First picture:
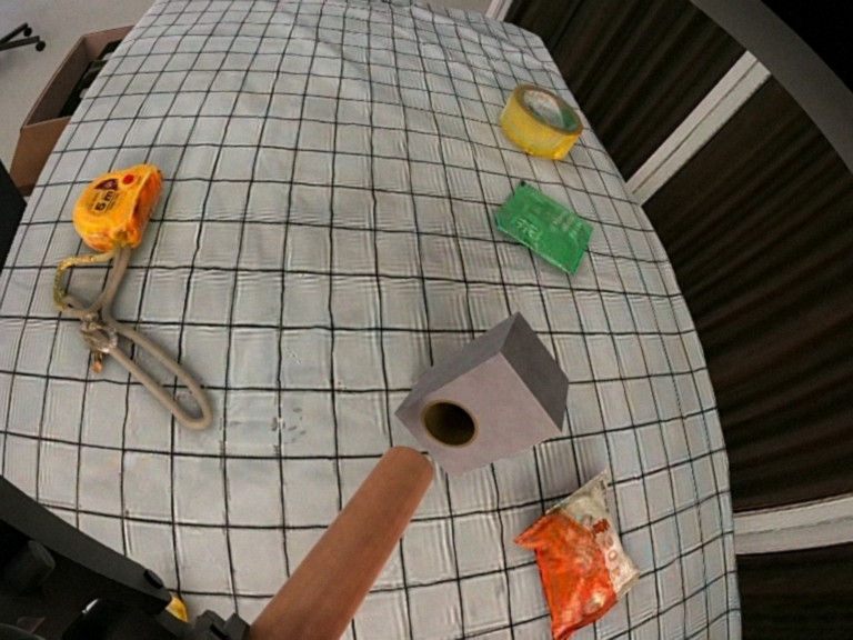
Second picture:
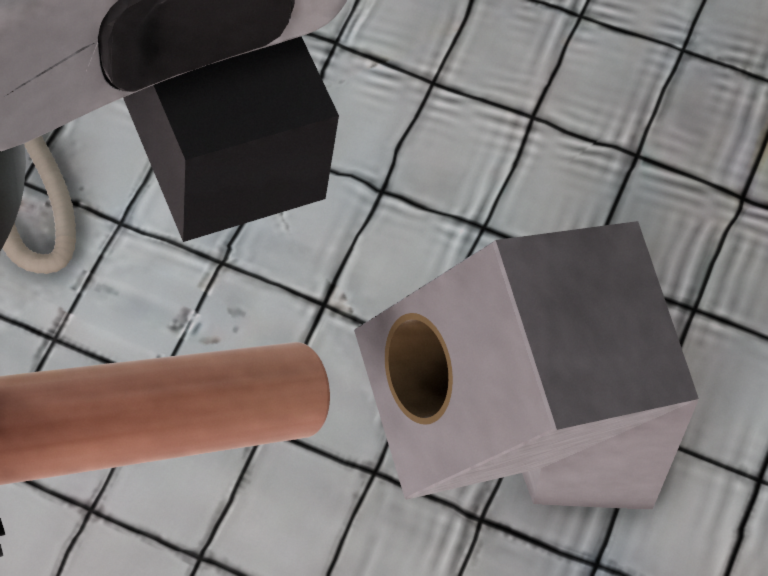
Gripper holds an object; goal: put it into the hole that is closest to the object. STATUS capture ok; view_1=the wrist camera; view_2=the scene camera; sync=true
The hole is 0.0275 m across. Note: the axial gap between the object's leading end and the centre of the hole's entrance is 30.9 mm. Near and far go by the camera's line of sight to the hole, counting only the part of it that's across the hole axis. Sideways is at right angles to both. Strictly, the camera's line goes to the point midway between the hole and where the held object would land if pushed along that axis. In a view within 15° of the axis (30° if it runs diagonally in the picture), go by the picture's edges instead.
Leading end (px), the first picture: (408, 466)
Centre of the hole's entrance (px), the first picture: (449, 424)
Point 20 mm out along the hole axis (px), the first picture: (435, 448)
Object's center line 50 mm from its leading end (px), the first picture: (359, 541)
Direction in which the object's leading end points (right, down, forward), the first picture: [0.35, -0.33, 0.87]
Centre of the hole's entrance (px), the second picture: (417, 368)
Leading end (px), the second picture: (304, 389)
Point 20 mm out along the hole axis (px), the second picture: (358, 379)
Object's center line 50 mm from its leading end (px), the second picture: (143, 411)
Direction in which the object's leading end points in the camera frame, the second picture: [0.79, -0.08, 0.60]
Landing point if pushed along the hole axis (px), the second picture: (395, 372)
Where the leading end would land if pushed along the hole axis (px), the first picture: (431, 428)
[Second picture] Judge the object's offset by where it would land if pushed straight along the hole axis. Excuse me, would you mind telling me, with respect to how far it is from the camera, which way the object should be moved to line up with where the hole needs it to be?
Nearer the camera
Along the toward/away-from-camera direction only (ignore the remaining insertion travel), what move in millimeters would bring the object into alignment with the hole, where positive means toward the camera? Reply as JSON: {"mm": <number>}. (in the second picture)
{"mm": 10.8}
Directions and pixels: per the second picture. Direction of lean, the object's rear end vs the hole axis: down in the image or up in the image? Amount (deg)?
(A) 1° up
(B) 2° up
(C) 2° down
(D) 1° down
B
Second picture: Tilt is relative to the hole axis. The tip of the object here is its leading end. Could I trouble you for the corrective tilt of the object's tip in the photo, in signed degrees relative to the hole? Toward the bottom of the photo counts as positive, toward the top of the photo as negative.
-2°
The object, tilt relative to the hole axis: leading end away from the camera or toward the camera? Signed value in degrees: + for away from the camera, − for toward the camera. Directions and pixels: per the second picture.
+2
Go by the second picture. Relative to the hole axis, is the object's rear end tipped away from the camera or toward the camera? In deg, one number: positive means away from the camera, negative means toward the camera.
-2
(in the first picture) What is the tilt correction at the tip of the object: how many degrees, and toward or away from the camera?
3° toward the camera
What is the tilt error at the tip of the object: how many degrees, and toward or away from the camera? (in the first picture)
3° away from the camera
